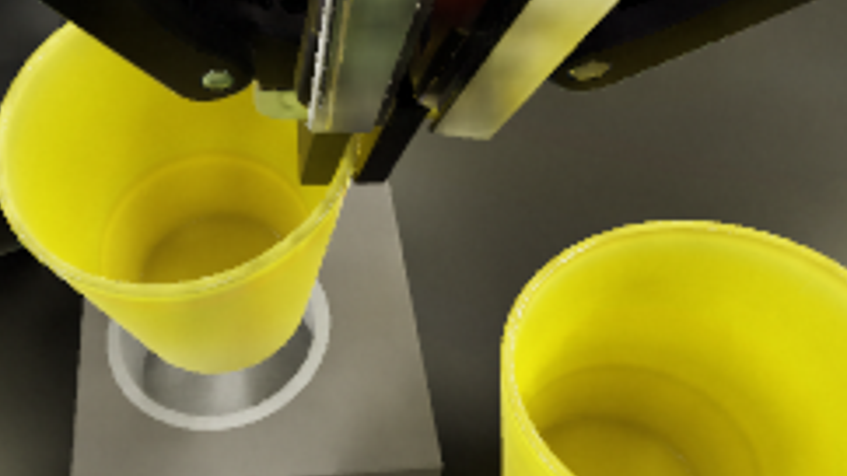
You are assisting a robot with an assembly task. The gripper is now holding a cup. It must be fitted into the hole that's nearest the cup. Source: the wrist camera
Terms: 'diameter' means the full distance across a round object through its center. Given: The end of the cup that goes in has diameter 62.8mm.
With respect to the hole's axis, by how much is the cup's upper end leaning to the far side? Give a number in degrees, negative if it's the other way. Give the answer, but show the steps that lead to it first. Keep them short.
Leading end at (217, 290)
50 mm back along its center line: (193, 206)
If it were straight, that would be at (184, 181)
The difference has a component of 24.3 px to the near side
At about 3.0 px/mm, that's 24.3 / 3.0 = 8.1 mm
Its upper end leans asin(8.1 / 50) = 9° that way, so its leading end points to the far side
Final answer: -9

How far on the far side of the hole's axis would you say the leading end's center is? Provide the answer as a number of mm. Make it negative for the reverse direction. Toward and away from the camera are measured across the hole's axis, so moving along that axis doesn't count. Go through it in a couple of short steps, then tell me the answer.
Leading end at (217, 290), hole at (215, 326)
Gap along the axis ≈ 14.1 mm
Pushed straight in, it lands at (225, 314)
Its miss has a component of 7.6 px to the far side
Scale that way ≈ 2.6 px/mm
Offset = 7.6 / 2.6 = 2.9 mm
Final answer: 2.9

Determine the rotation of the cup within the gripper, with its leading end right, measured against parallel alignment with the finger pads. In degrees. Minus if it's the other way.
8

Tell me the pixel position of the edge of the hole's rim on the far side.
(191, 251)

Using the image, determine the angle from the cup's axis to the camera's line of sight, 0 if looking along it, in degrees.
26

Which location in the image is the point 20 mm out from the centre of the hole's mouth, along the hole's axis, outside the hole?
(203, 292)

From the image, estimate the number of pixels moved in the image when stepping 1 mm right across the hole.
3.1

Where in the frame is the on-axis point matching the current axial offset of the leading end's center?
(207, 302)
